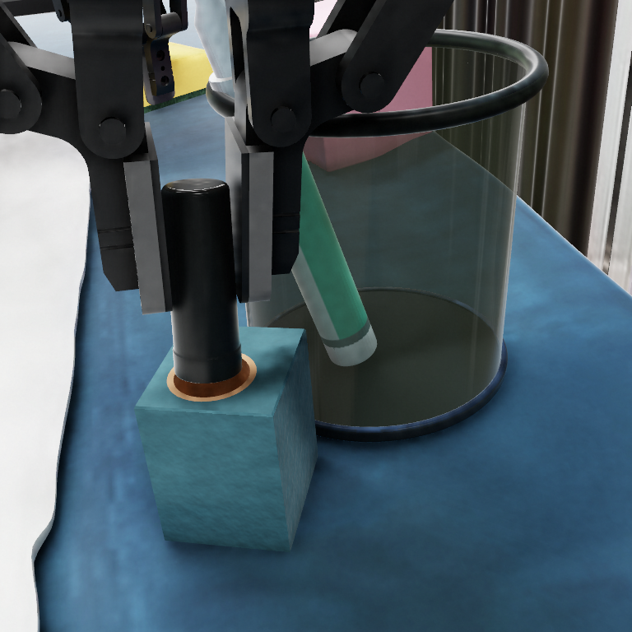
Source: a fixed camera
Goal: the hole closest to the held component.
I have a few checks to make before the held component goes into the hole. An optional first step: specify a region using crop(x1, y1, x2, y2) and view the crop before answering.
crop(40, 150, 340, 450)
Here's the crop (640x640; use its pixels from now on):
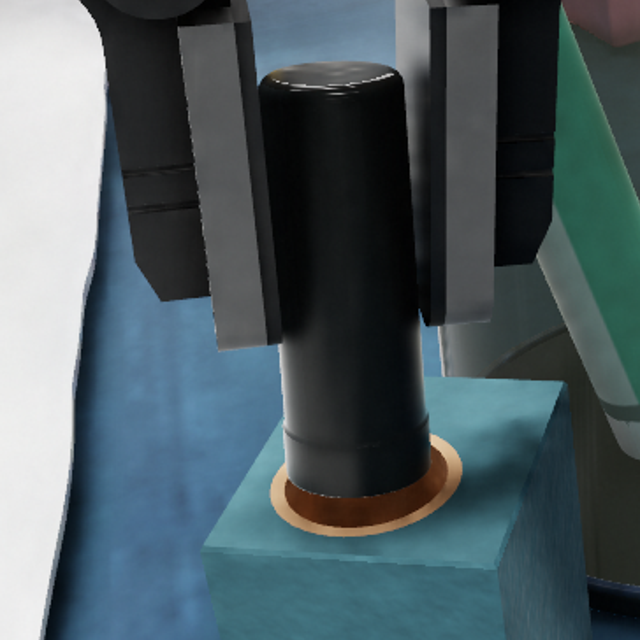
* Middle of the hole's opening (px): (366, 478)
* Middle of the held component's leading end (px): (359, 468)
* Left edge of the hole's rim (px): (284, 493)
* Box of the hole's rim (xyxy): [284, 433, 447, 527]
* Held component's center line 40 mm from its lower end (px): (333, 115)
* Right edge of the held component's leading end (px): (431, 461)
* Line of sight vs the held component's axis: 66 degrees
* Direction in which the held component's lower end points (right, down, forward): [0.02, 0.93, 0.36]
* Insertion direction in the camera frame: [0.08, 0.86, 0.51]
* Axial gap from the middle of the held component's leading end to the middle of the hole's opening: 1.5 mm
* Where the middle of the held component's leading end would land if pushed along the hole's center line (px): (361, 479)

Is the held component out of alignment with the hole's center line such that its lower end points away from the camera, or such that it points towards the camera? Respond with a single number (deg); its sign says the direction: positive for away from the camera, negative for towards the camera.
-9
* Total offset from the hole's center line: 0.5 mm
